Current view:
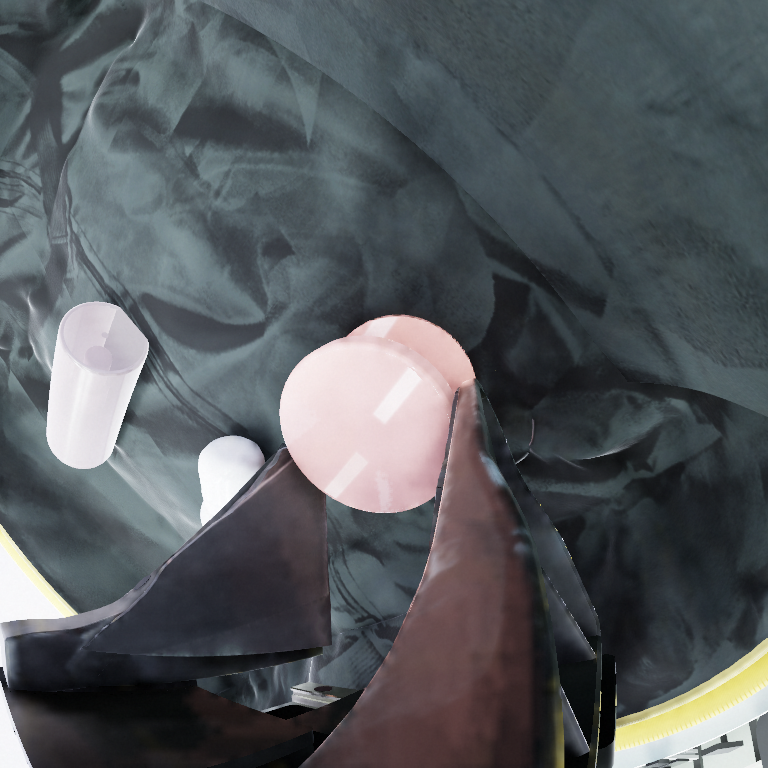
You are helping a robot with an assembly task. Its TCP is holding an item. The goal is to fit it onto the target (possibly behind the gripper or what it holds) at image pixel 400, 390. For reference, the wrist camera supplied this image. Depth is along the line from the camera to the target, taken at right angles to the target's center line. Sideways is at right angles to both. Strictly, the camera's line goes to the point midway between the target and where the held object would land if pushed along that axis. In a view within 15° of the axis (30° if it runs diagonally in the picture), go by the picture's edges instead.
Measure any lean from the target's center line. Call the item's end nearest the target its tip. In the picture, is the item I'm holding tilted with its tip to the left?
No
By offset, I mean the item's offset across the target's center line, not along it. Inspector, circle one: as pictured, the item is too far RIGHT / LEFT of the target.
Left
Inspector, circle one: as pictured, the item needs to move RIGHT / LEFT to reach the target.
Right
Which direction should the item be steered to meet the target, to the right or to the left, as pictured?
It should be steered to the right.
